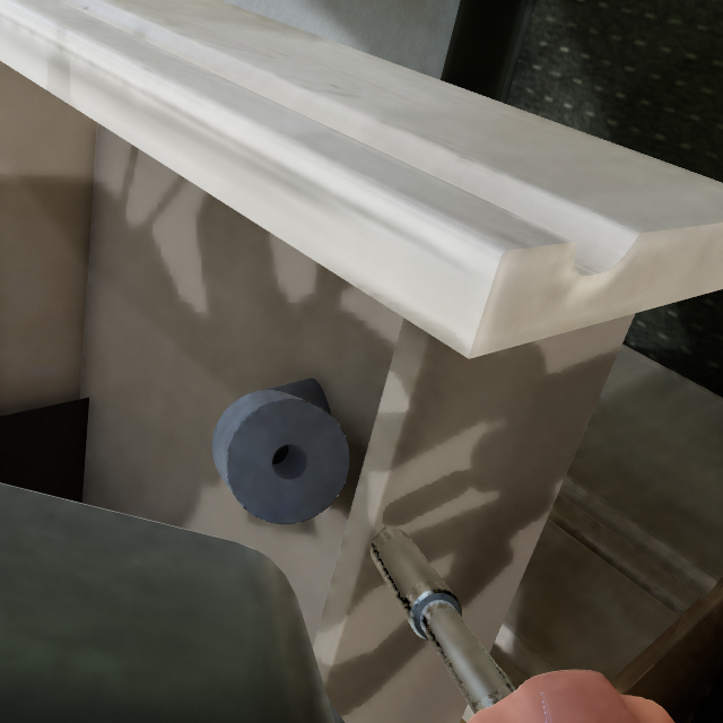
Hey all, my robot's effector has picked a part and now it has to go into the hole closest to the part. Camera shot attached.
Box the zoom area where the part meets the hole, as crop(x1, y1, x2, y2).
crop(210, 420, 490, 700)
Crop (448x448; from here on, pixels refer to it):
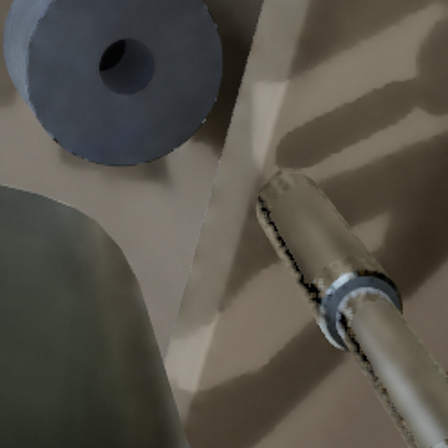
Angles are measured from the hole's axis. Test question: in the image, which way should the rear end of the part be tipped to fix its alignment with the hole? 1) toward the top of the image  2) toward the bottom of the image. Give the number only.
1
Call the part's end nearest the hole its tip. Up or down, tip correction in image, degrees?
Down 3°
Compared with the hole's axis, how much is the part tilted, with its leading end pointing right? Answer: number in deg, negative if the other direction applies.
6
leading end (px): (271, 179)
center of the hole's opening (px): (127, 66)
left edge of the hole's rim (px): (99, 68)
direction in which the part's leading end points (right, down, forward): [-0.19, -0.10, 0.98]
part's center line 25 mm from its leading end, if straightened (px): (336, 229)
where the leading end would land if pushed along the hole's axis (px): (126, 66)
